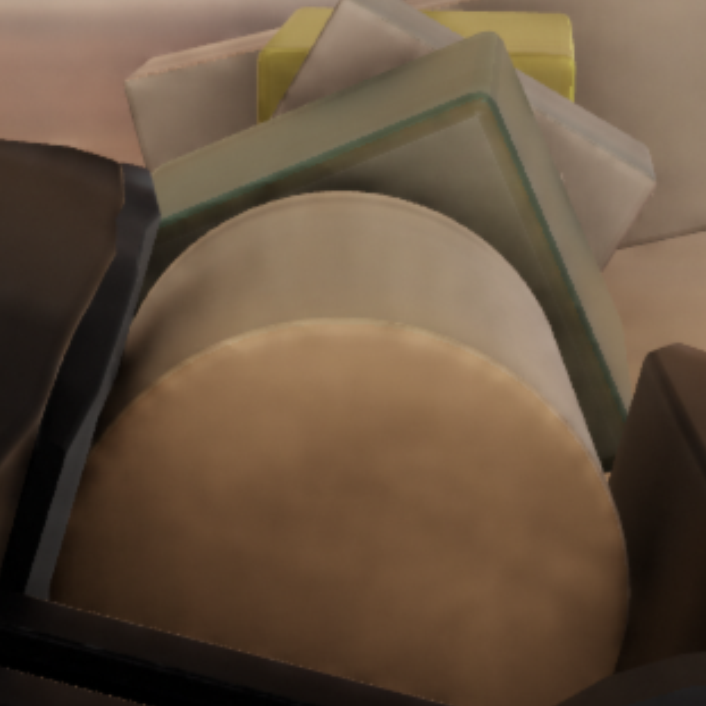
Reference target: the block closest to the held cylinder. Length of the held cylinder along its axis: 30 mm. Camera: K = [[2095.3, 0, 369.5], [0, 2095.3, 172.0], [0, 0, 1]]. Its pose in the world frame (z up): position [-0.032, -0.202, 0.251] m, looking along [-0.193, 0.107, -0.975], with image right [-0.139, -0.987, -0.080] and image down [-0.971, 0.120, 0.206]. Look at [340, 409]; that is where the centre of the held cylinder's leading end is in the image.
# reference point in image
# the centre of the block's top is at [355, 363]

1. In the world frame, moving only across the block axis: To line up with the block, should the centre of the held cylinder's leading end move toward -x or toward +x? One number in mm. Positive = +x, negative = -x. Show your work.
Move to the right ≈ 0.1 mm, along [-0.41, -0.91, 0.00]
Move away from the viewer ≈ -0.4 mm, along [-0.91, 0.41, 0.00]
x: 0.1 × -0.41 + -0.4 × -0.91 = 0.3 mm
Final answer: 0.3
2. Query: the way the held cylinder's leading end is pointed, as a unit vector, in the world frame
[0.00, 0.09, -1.00]
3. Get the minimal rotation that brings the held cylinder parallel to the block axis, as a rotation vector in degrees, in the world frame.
[-5, 0, 0]
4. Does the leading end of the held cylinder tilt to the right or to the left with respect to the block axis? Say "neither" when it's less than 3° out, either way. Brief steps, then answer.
Leading end at [340, 409]
30 mm back along its center line: [339, 599]
If it were straight, that would be at [281, 606]
The difference has a component of 53.4 px to the right
At about 20.86 px/mm, that's 53.4 / 20.86 = 2.6 mm
Its rear end leans asin(2.6 / 30) = 5° that way, so its leading end points to the left
Final answer: Left
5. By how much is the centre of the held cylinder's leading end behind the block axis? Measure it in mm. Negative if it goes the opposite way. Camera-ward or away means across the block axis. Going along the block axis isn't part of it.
0.4
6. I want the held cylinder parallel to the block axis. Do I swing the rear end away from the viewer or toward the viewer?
Away
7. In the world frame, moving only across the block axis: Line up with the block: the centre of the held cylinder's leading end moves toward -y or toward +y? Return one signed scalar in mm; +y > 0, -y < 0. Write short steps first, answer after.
Move to the right ≈ 0.1 mm, along [-0.41, -0.91, 0.00]
Move away from the viewer ≈ -0.4 mm, along [-0.91, 0.41, 0.00]
y: 0.1 × -0.91 + -0.4 × 0.41 = -0.3 mm
Final answer: -0.3
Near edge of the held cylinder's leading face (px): [402, 197]
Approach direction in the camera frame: [0.08, -0.21, 0.98]
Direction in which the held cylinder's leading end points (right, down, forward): [-0.01, -0.19, 0.98]
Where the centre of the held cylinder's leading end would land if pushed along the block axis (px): [352, 368]
